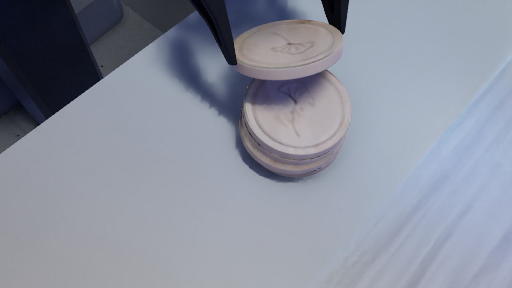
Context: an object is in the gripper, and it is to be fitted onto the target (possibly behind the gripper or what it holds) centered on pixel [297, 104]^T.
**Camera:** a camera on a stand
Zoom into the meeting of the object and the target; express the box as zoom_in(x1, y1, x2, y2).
zoom_in(170, 0, 430, 260)
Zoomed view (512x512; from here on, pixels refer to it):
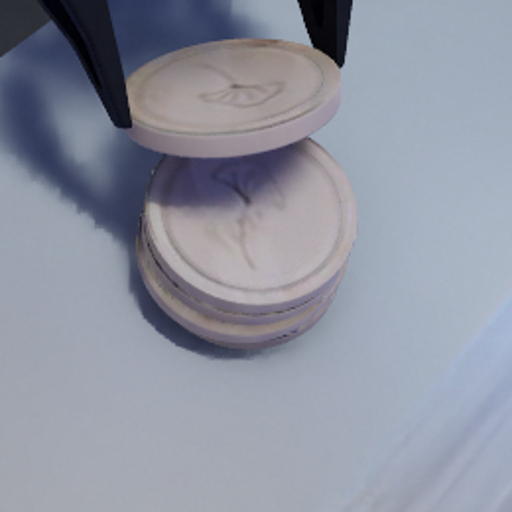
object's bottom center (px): [229, 105]
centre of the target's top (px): [252, 206]
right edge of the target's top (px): [358, 228]
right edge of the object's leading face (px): [342, 100]
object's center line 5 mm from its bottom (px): [228, 92]
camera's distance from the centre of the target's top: 34.9 cm
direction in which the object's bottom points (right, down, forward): [0.13, 0.80, 0.59]
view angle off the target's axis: 31 deg
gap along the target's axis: 23.9 mm

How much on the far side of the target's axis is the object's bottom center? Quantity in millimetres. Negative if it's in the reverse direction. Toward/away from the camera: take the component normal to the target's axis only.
24.9

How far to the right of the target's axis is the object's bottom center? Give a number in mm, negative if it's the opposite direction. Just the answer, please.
-15.6

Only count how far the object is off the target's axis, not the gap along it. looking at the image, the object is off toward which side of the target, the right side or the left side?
the left side

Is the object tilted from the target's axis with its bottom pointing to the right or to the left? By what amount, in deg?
15 deg right

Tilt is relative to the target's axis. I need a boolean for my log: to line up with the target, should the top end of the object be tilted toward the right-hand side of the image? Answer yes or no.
yes

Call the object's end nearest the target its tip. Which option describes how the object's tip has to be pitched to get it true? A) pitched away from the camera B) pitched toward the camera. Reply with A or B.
A
